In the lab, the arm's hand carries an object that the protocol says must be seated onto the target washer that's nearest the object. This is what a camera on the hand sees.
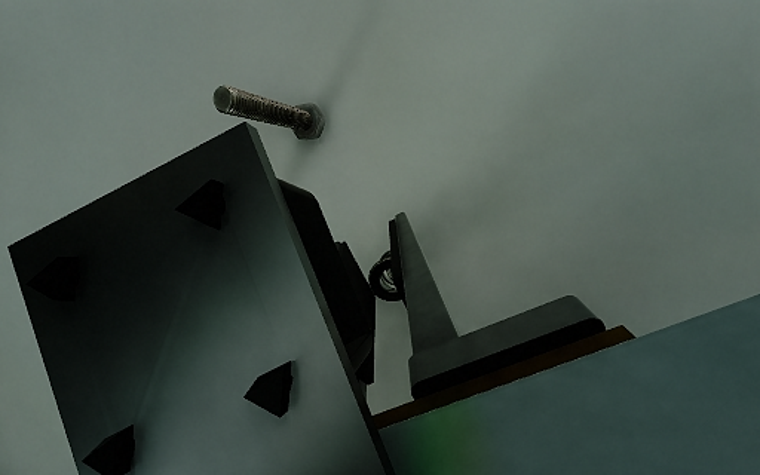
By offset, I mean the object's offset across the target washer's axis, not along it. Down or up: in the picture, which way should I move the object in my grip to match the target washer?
down

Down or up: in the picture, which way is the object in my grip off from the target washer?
up

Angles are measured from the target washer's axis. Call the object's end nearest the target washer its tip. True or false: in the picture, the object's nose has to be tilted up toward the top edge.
False

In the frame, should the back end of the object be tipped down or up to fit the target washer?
up
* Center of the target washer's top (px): (397, 269)
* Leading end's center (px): (392, 278)
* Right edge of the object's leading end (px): (415, 277)
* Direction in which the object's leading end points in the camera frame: [0.01, -0.33, 0.94]
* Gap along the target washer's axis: 21 mm
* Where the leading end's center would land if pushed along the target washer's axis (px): (405, 266)
